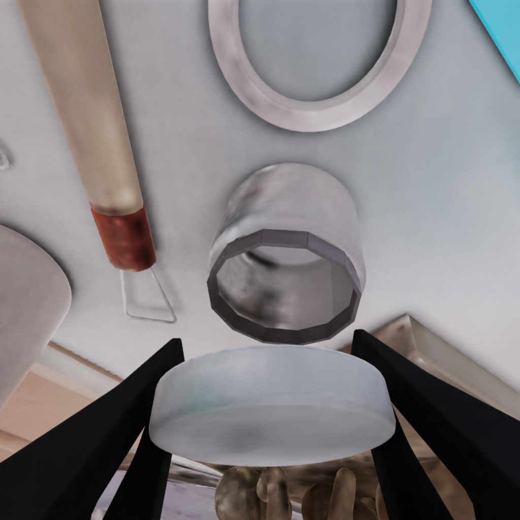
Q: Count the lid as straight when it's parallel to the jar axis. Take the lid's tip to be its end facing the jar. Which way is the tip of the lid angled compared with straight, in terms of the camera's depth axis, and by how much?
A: Toward the camera, 6°
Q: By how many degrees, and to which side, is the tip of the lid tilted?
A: 9° to the left
